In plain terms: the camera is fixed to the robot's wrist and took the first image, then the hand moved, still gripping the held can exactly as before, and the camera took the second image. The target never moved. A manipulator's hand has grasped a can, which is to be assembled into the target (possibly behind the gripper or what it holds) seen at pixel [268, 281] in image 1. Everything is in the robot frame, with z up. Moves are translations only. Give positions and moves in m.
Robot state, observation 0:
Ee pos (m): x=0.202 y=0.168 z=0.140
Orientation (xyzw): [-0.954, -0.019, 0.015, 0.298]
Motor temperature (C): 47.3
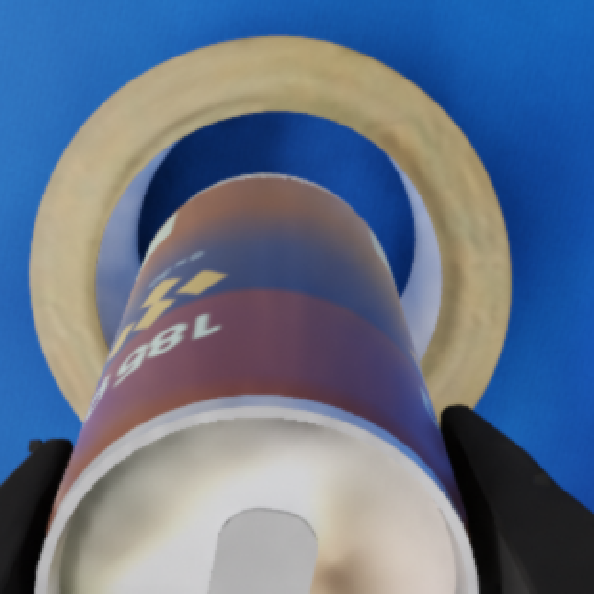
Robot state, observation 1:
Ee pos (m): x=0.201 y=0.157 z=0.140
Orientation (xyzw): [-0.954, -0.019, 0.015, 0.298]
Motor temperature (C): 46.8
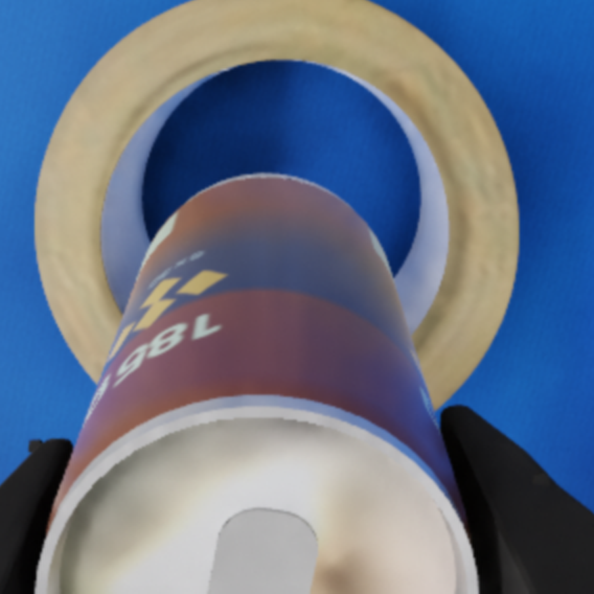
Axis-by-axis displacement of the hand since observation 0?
x=-0.001 y=-0.011 z=0.000
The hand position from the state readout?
x=0.201 y=0.157 z=0.140
